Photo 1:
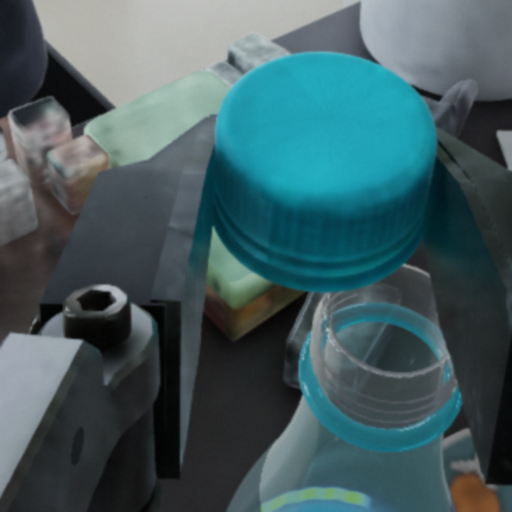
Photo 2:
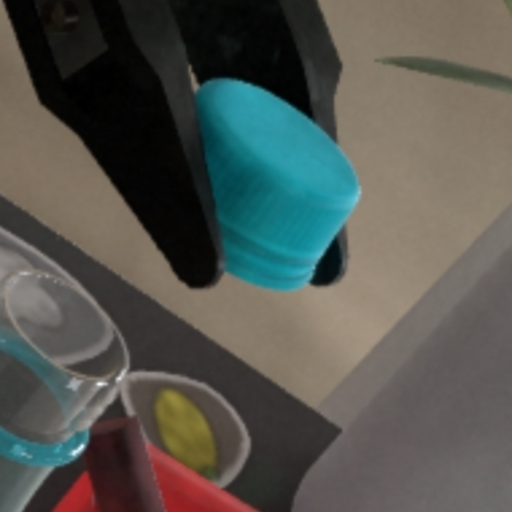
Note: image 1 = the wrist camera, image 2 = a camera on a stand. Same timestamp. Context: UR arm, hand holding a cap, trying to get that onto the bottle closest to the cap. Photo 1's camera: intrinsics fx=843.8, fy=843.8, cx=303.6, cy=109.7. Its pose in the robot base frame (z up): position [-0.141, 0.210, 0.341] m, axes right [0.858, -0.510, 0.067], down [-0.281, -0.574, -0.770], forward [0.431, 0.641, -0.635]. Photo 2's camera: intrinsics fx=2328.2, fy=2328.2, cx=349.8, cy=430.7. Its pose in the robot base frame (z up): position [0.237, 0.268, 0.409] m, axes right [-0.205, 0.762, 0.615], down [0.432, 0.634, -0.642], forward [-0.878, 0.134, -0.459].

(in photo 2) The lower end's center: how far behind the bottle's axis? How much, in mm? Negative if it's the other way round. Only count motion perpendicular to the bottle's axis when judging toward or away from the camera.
12.0

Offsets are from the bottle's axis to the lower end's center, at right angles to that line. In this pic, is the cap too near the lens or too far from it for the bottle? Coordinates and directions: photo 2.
Too far

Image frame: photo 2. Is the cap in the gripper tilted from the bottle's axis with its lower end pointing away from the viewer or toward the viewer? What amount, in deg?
Toward, 3°

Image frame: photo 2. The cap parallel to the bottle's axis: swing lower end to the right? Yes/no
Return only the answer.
No

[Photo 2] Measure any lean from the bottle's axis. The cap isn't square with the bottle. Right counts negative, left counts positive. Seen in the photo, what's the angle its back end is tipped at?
4°
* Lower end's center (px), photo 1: [318, 200]
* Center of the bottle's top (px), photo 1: [393, 317]
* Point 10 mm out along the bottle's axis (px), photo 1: [401, 279]
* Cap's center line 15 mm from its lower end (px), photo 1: [326, 130]
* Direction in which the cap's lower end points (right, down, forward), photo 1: [-0.06, 0.71, 0.70]
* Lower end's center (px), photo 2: [222, 222]
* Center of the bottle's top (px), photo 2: [64, 326]
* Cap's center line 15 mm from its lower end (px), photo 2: [276, 148]
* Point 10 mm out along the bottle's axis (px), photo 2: [101, 283]
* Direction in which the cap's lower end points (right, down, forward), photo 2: [-0.56, 0.71, 0.42]
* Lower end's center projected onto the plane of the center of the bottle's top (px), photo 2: [128, 331]
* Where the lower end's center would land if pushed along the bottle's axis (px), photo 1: [306, 308]

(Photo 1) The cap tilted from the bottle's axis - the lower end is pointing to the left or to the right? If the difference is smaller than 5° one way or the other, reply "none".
none
